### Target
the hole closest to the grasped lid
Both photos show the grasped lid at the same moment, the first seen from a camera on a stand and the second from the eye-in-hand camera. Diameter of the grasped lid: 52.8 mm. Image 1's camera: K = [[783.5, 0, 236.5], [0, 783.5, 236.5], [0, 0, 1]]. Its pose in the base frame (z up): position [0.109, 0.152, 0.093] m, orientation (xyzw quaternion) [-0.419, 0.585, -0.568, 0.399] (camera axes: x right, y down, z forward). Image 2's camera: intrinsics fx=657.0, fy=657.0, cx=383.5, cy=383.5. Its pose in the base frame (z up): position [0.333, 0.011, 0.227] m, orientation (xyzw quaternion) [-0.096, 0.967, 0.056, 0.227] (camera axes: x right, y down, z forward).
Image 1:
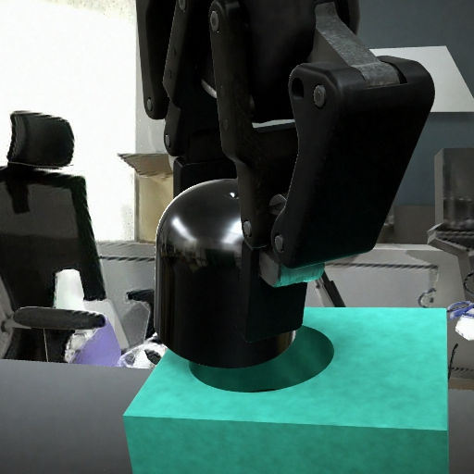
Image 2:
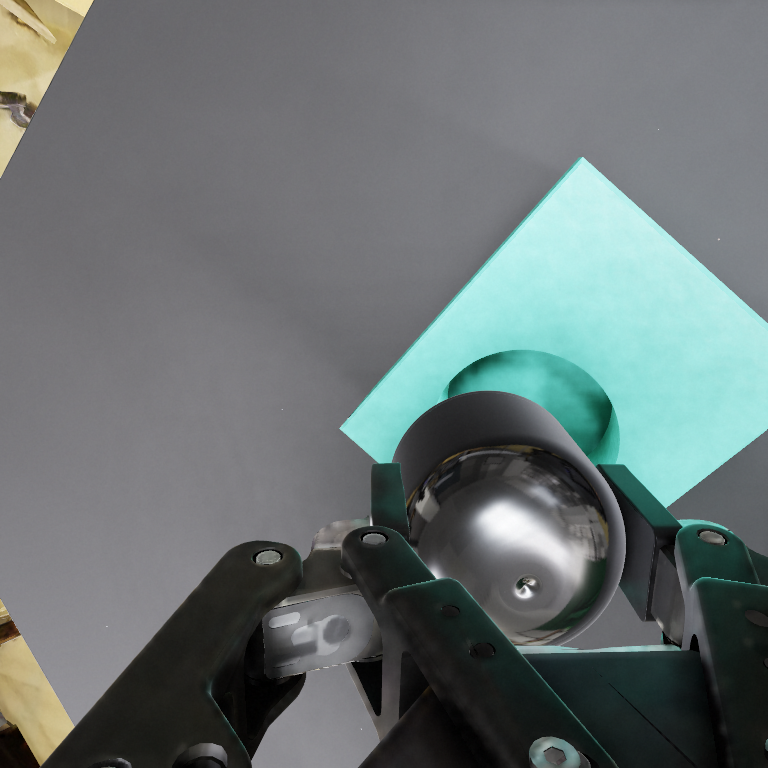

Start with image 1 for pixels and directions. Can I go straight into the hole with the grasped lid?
No. Swing the grasped lid's back end 8.9° left and 13.3° away from the camera, pivoting on its leading end. Move the grasped lid 11.5 mm right and 5.5 mm toward the camera. Then guide it straight in.
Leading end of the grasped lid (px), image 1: [225, 320]
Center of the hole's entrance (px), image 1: [260, 354]
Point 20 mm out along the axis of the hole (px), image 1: [255, 304]
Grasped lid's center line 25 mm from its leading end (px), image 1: [229, 264]
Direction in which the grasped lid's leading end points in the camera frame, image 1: [-0.06, 0.85, 0.53]
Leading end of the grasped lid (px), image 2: [483, 480]
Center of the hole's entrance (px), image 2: [522, 438]
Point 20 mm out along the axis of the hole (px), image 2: [517, 468]
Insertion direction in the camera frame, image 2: [0.25, -0.31, 0.92]
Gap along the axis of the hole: 12.6 mm
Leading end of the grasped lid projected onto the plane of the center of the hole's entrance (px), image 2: [487, 461]
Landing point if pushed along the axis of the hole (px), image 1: [229, 350]
